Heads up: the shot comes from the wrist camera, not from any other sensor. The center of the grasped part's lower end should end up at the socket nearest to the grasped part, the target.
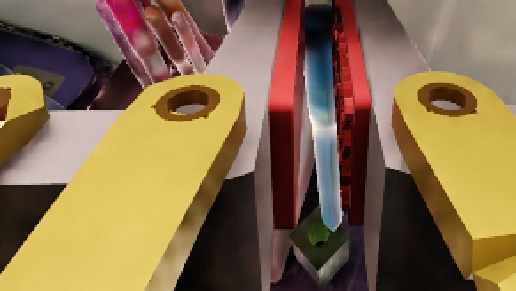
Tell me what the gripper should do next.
Tilt the grasped part's rear end 8° toward the bottom of the picture, pivoting on its leading end. Move the grasped part 6.6 mm to the left. Then slide it straight in.
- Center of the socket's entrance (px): (318, 233)
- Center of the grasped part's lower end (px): (333, 230)
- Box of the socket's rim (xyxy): [307, 222, 329, 245]
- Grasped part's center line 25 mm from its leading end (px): (331, 205)
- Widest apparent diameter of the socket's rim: 24 px
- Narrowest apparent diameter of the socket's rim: 22 px

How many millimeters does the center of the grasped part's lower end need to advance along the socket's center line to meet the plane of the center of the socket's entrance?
Hard to tell when looking along the axis: roughly 0 to 18 mm. A side view would settle it.
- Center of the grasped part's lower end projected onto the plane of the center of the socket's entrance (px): (333, 232)
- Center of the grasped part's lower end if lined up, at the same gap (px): (318, 231)
